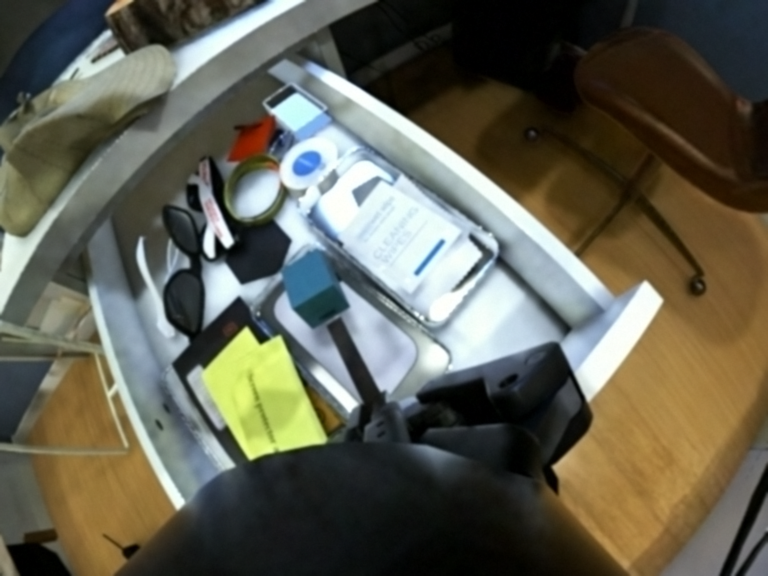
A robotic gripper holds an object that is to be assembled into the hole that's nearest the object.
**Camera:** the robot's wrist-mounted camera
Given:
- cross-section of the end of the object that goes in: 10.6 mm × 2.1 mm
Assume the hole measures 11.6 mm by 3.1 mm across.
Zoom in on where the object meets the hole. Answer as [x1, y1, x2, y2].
[280, 290, 380, 390]
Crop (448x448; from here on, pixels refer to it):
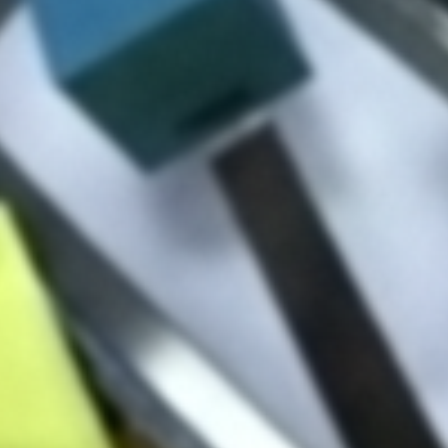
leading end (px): (240, 140)
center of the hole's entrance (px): (212, 111)
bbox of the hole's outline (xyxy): [173, 85, 251, 136]
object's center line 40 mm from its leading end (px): (362, 379)
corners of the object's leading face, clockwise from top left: (205, 156), (270, 117), (275, 124), (211, 162)
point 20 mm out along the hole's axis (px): (254, 217)
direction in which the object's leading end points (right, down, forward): [-0.45, -0.69, 0.57]
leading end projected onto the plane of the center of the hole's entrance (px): (221, 92)
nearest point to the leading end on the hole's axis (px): (231, 159)
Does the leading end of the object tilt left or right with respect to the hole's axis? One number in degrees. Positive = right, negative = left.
-3
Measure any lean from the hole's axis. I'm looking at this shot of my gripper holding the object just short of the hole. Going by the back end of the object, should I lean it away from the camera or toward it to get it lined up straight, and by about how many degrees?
Toward the camera, 5°
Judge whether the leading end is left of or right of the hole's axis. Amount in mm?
right, 2.2 mm
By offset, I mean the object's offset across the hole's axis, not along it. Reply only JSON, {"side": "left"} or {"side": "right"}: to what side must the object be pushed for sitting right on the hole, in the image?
{"side": "left"}
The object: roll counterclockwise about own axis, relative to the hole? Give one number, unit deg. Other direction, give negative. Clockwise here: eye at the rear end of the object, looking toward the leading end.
-2
